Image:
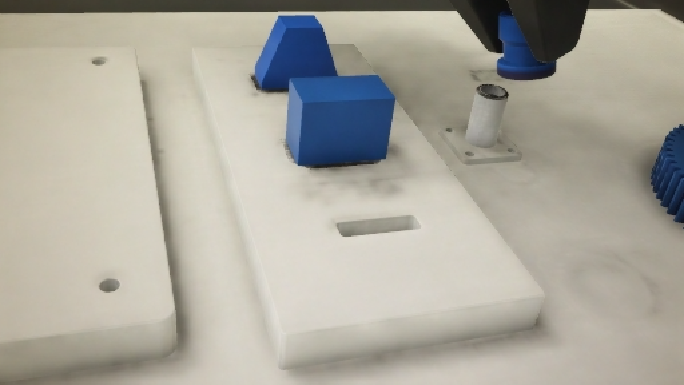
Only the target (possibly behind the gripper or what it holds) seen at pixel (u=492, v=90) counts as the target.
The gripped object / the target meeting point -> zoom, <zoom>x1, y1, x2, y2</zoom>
<zoom>450, 20, 590, 160</zoom>
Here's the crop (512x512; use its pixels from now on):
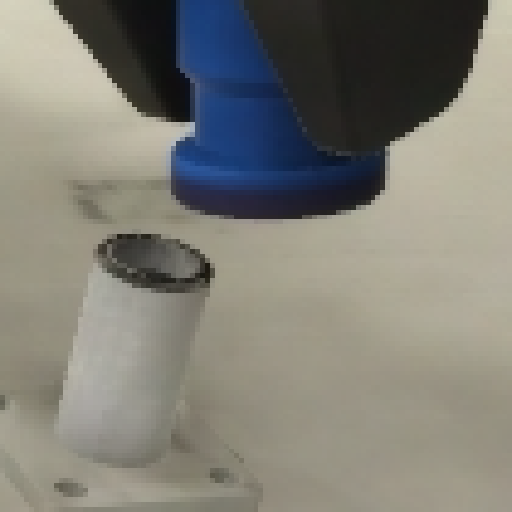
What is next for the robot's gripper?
Swing the gripped object's top 13° right and 6° toward the camera, pivoting on its bottom. Move the gripped object 6.9 mm left and 1.0 mm away from the camera. Then slide it straight on.
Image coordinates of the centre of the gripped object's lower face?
(276, 192)
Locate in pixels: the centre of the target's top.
(155, 257)
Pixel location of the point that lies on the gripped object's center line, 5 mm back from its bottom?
(278, 120)
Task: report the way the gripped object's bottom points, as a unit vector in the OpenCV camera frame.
[0.09, 0.91, 0.41]
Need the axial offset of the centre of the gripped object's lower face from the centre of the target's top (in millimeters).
7.0
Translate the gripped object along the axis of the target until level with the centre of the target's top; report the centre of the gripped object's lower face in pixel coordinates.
(251, 284)
